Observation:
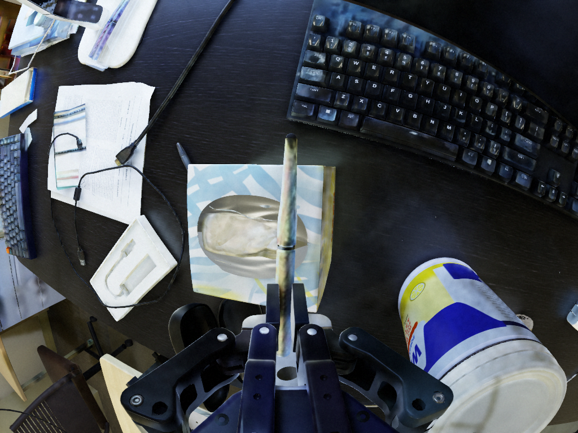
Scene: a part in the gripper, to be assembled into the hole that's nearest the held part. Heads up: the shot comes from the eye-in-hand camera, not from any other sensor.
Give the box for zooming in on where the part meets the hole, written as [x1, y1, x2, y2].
[220, 300, 340, 420]
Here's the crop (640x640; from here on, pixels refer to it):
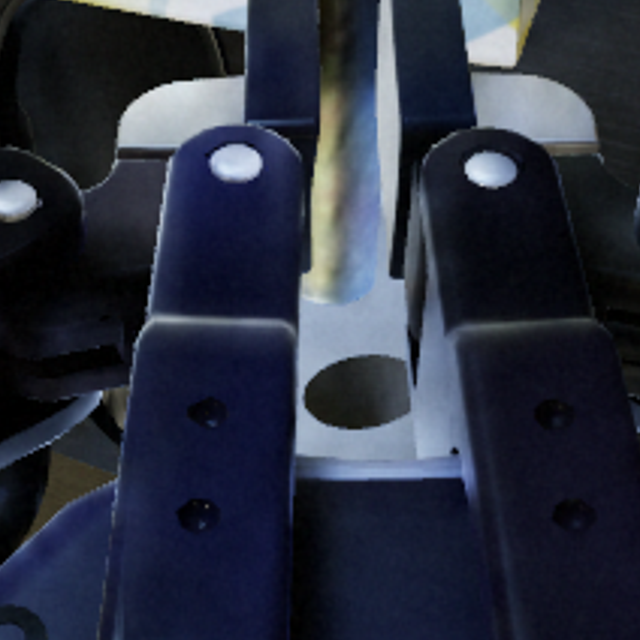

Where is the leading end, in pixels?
(331, 284)

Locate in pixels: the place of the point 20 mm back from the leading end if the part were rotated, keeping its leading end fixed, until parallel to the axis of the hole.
(307, 153)

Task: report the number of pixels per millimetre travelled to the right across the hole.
7.7

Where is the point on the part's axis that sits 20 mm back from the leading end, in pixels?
(336, 152)

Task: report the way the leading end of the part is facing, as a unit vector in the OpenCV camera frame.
[-0.04, 0.99, 0.14]

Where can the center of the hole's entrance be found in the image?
(363, 391)

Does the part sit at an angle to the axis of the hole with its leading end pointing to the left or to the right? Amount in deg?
10 deg left

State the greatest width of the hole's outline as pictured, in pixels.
123

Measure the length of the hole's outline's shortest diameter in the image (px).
74

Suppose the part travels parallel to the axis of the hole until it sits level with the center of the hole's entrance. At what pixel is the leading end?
(351, 394)

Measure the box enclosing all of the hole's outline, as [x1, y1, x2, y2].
[302, 354, 424, 429]

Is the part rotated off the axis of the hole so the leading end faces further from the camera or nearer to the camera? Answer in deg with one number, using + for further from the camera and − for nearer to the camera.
+1

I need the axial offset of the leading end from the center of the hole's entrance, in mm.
18.6
